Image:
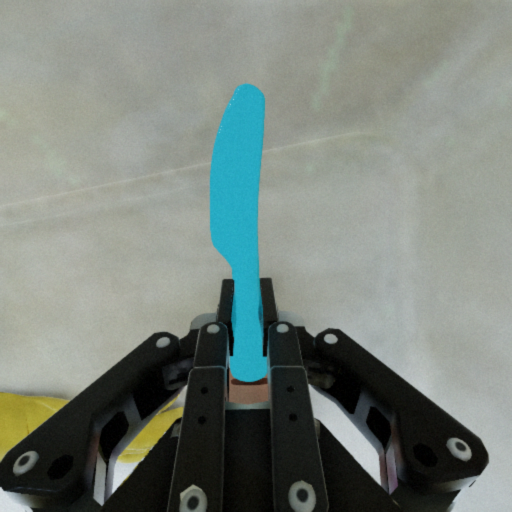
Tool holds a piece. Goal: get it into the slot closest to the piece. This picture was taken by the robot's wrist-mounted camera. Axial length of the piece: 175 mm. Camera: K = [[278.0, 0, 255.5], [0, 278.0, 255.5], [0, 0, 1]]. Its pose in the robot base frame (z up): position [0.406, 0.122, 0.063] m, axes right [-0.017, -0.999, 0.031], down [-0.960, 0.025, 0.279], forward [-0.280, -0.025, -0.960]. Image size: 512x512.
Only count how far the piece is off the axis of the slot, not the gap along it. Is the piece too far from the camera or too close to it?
Too close to the camera, by 3.1 mm.
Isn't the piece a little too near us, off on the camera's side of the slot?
Yes
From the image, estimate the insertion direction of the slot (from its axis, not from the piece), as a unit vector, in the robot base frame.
[-1.00, 0.00, 0.00]
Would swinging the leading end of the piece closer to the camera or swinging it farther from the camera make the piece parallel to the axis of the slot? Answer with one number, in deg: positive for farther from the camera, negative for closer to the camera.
-14
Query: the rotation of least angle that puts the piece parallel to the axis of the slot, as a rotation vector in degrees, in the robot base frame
[0, 14, 0]
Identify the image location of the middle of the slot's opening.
(250, 381)
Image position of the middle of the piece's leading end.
(249, 379)
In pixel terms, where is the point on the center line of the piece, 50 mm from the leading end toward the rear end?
(247, 326)
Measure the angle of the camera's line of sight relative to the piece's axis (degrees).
36°
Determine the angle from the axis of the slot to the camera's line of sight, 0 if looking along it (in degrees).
49°
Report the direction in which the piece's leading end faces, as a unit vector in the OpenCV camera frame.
[0.01, 0.87, 0.50]
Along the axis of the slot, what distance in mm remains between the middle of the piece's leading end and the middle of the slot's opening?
4.7 mm
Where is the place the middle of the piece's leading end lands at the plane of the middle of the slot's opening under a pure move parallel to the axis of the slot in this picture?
(249, 385)
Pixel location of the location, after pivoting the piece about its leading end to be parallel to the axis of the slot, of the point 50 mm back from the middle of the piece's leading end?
(247, 314)
